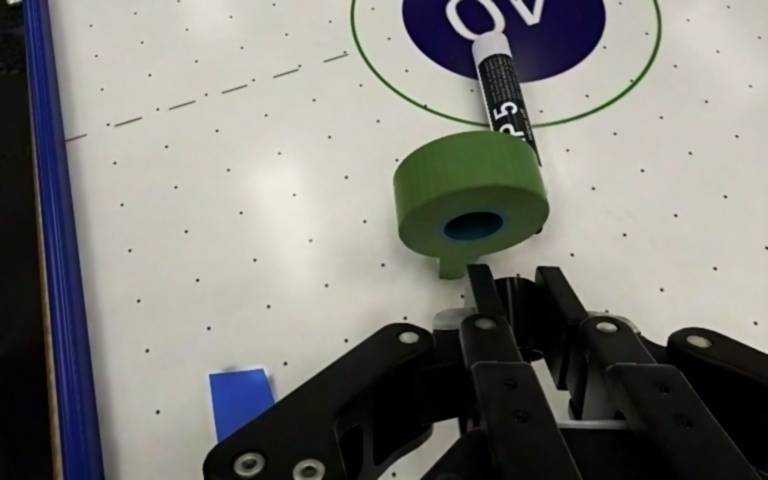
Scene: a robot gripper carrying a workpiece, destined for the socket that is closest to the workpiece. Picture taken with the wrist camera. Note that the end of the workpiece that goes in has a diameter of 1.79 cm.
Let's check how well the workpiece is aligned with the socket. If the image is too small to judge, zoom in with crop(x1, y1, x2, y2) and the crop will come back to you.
crop(380, 130, 600, 350)
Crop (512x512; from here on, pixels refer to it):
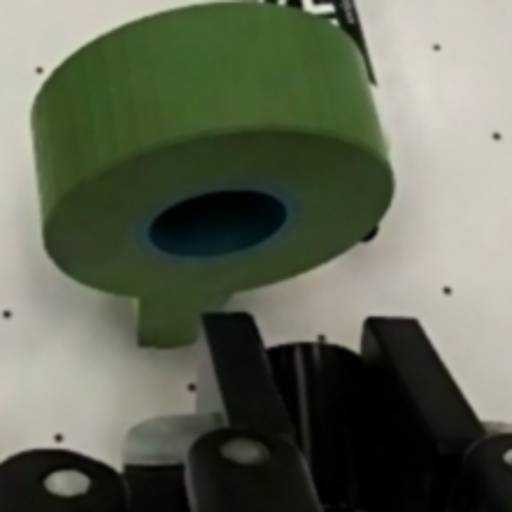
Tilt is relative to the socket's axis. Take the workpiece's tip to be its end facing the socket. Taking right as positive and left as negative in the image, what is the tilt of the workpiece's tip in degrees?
7°
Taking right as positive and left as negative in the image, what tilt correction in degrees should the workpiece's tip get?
-7°
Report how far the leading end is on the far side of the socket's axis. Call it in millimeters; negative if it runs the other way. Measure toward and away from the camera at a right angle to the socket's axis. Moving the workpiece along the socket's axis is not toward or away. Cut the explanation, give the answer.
3
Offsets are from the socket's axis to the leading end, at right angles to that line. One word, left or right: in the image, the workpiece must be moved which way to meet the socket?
left
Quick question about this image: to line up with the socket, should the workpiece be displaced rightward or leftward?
It should be displaced leftward.
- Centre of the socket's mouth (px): (217, 225)
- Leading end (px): (303, 362)
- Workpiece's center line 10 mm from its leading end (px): (308, 431)
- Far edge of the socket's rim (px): (224, 254)
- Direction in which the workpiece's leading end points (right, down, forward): [0.04, -0.89, 0.45]
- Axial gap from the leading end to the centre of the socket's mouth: 22 mm
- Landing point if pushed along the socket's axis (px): (273, 222)
